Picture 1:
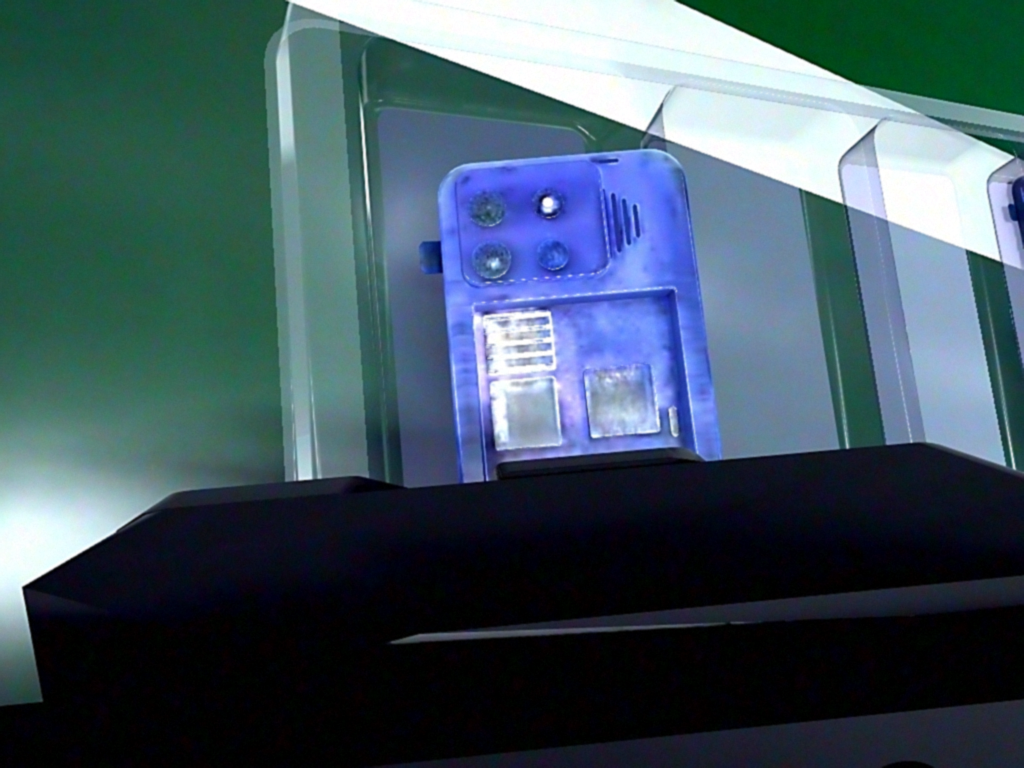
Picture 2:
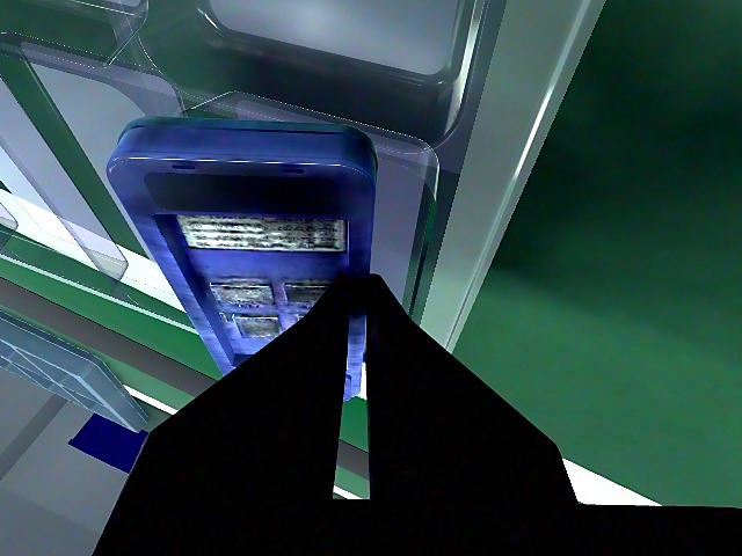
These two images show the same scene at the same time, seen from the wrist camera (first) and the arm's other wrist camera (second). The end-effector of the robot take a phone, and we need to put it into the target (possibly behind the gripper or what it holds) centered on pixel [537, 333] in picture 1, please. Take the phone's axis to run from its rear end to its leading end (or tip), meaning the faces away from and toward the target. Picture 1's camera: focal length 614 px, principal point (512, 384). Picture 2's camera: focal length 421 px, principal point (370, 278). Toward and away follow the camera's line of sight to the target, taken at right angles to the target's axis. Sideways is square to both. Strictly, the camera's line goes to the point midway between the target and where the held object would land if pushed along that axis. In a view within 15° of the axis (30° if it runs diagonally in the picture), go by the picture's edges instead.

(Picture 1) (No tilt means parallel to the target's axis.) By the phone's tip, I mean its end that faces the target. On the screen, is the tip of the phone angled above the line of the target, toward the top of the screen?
No
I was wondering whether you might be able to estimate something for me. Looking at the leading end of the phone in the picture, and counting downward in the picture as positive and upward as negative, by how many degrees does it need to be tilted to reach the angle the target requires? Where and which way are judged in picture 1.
-5°
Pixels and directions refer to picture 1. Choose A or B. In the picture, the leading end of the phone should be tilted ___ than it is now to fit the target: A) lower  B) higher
B
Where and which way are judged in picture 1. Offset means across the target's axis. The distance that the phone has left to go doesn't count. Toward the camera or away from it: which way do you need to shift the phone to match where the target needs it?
Away
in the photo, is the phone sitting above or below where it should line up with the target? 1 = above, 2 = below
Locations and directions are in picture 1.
2
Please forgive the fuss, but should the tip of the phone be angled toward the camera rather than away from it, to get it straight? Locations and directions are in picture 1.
Yes
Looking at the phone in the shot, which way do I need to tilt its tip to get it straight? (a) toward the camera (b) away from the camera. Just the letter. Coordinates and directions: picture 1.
a
